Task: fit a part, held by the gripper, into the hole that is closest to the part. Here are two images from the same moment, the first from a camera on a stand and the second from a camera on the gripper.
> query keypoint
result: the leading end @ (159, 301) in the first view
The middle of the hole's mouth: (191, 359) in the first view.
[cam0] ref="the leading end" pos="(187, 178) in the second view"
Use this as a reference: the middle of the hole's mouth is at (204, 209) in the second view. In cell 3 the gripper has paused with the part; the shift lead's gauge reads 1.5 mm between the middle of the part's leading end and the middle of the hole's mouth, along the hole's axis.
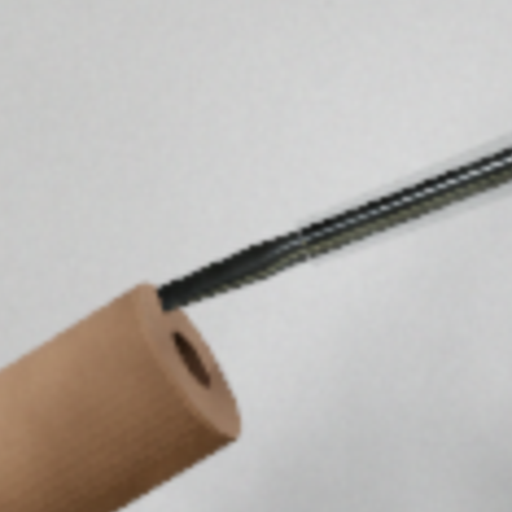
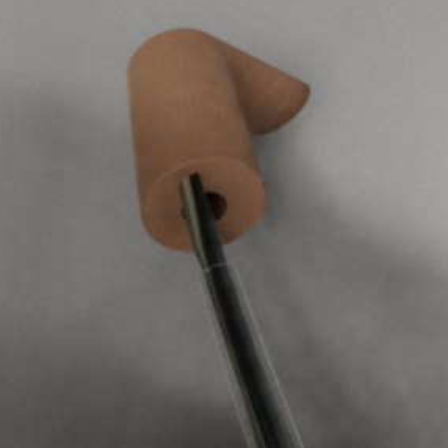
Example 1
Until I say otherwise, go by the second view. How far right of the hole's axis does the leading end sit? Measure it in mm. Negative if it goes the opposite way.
-1.3

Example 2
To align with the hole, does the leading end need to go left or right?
Right

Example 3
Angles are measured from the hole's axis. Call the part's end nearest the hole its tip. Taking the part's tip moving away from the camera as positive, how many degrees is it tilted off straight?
-14.1°

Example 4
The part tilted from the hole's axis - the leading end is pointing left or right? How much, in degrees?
4.3° left

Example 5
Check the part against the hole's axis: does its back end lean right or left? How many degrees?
4.3° right

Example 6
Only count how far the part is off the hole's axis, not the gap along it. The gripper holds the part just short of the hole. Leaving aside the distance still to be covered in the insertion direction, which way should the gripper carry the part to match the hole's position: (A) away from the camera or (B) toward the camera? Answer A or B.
A

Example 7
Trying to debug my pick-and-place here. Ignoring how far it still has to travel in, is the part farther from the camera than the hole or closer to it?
Closer

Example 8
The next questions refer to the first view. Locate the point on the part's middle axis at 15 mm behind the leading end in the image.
(318, 238)

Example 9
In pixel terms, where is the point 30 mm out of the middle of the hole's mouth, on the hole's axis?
(473, 187)

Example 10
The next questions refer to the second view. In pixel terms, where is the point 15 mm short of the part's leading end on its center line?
(220, 283)

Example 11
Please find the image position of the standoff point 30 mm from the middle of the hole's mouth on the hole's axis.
(252, 405)

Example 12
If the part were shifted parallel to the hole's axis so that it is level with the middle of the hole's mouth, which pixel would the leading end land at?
(186, 170)

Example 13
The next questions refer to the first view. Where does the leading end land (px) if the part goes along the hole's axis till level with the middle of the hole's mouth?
(145, 310)

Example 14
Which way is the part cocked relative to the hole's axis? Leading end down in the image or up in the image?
Up
